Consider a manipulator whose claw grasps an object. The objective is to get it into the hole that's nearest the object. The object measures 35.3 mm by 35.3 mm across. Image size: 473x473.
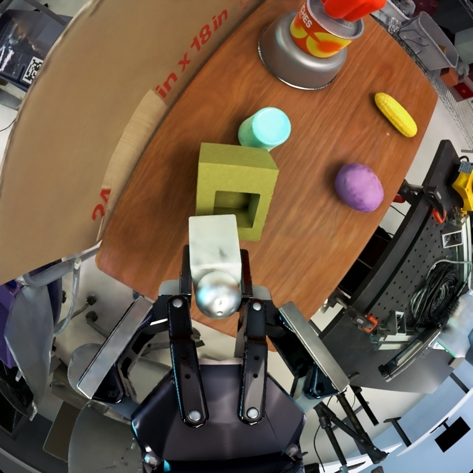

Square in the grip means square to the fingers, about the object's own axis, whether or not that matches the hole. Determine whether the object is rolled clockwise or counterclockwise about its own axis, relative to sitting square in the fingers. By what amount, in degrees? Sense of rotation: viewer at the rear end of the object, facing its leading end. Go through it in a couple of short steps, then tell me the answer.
Across its leading end, its midline runs from [190, 236] to [235, 233]
Square in the fingers, that would run from [190, 233] to [234, 236]
So it's rolled about 9° counterclockwise
Final answer: 9 degrees counterclockwise
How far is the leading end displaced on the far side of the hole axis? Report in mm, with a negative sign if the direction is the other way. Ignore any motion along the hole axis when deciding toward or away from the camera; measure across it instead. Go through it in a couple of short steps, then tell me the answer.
Leading end at [213, 234], hole at [235, 210]
Gap along the axis ≈ 18.5 mm
Pushed straight in, it lands at [212, 220]
Its miss has a component of 8.0 px farther from the camera
Scale that way ≈ 0.95 px/mm
Offset = 8.0 / 0.95 = 8.4 mm
Final answer: 8.4
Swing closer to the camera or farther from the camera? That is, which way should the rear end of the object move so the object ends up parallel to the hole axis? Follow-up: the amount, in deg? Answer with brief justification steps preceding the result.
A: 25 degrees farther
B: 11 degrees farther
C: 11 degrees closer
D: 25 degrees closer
Leading end at [213, 234]
50 mm back along its center line: [216, 276]
If it were straight, that would be at [214, 287]
The difference has a component of 9.0 px closer to the camera
At about 0.95 px/mm, that's 9.0 / 0.95 = 9.5 mm
Its rear end leans asin(9.5 / 50) = 11° that way, so its leading end points farther from the camera
Final answer: B
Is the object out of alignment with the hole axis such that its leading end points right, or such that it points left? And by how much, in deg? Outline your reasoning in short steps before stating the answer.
Leading end at [213, 234]
50 mm back along its center line: [216, 276]
If it were straight, that would be at [214, 287]
The difference has a component of 3.3 px right
At about 1.6 px/mm, that's 3.3 / 1.6 = 2.1 mm
Its rear end leans asin(2.1 / 50) = 2° that way, so its leading end points left
Final answer: 2 degrees left
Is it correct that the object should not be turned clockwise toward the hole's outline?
No
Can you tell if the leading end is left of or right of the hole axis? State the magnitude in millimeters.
19.4 mm left
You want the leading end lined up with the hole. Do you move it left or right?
Right
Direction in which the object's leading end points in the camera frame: [-0.12, -0.52, 0.85]
